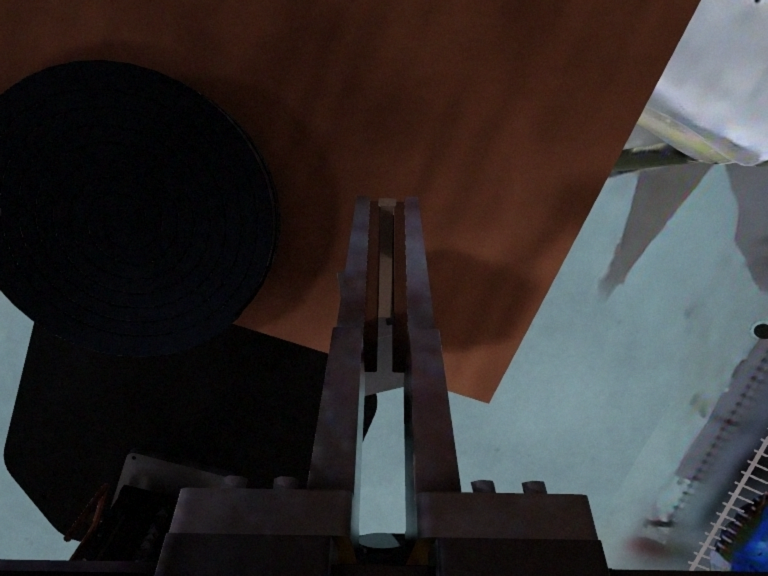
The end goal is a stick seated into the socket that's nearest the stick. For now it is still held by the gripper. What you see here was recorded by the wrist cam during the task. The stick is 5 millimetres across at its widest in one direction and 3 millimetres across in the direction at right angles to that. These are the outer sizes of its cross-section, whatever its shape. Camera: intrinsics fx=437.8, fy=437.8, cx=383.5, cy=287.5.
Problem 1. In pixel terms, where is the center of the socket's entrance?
[393, 320]
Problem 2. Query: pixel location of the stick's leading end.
[384, 314]
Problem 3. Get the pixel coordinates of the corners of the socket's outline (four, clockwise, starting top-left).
[385, 318], [399, 315], [401, 322], [387, 325]
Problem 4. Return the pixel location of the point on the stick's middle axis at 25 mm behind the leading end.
[385, 272]
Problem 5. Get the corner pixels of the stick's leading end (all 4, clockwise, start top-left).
[378, 310], [391, 310], [390, 317], [377, 317]
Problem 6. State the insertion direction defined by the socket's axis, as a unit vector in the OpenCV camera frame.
[0.13, 0.70, 0.70]
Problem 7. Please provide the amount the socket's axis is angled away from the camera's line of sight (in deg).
41
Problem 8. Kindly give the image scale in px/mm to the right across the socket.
2.6
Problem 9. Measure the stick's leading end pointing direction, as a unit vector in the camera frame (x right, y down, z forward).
[-0.01, 0.60, 0.80]
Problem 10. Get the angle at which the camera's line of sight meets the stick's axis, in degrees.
34
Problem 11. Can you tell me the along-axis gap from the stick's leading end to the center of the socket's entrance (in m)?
0.0022
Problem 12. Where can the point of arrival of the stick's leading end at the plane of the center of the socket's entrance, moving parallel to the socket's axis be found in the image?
[385, 317]
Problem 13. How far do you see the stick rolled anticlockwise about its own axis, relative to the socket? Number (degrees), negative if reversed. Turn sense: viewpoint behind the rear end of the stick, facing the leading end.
-13
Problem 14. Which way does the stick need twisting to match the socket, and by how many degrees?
Counterclockwise, 13°
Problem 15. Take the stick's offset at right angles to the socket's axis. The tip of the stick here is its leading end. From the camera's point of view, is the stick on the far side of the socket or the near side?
The far side
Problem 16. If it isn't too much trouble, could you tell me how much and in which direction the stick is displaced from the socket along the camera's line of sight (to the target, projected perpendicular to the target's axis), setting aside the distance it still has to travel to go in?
2.2 mm away from the camera
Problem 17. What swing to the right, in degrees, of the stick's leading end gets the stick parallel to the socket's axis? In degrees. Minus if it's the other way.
7
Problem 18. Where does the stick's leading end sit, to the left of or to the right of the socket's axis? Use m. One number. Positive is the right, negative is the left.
-0.0029
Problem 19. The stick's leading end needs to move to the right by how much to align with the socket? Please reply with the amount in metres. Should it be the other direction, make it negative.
0.0029
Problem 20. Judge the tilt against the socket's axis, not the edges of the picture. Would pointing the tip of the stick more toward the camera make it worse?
No
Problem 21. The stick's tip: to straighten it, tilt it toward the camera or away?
Toward, by 9°.
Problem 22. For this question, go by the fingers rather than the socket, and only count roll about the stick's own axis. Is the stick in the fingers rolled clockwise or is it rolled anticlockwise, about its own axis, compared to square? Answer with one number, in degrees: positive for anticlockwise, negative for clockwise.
-1
